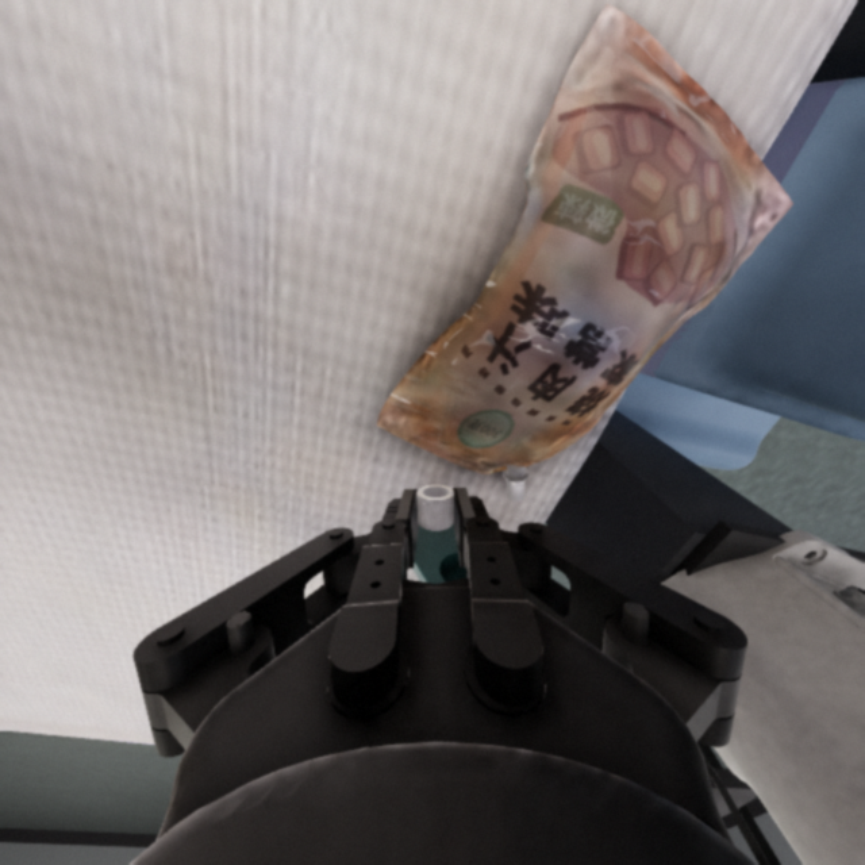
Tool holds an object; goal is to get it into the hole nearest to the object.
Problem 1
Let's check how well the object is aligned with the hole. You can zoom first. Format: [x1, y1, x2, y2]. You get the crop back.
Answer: [380, 450, 550, 620]
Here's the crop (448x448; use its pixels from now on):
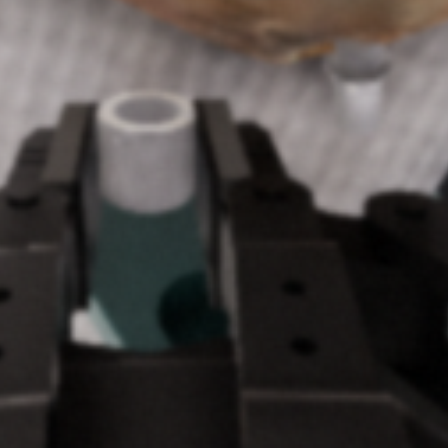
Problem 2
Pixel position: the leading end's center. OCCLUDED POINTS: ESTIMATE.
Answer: (147, 188)
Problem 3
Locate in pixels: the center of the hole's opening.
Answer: (204, 310)
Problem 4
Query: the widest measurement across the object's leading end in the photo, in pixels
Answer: 96 px
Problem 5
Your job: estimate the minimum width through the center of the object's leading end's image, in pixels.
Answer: 48 px
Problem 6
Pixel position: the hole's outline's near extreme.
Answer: (212, 353)
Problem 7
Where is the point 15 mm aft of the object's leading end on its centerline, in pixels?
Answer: (147, 117)
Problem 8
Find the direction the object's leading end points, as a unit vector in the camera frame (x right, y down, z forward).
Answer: [0.00, 0.98, 0.21]
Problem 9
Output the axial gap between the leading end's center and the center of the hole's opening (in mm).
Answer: 31 mm
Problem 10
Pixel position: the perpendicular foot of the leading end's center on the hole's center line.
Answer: (190, 200)
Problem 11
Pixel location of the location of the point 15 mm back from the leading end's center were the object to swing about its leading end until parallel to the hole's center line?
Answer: (137, 129)
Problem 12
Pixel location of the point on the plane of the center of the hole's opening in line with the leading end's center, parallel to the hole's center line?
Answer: (165, 296)
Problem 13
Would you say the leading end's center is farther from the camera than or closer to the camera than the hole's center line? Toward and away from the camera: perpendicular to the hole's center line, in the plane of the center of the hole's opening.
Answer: farther
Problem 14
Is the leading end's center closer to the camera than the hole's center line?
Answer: no
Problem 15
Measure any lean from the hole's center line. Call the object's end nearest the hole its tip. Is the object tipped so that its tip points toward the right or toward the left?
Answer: Its tip points toward the left.
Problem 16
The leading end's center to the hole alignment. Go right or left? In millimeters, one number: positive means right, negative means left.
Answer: 8
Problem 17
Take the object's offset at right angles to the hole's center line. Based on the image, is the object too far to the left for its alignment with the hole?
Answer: Yes
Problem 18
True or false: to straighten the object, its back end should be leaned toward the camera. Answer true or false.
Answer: true
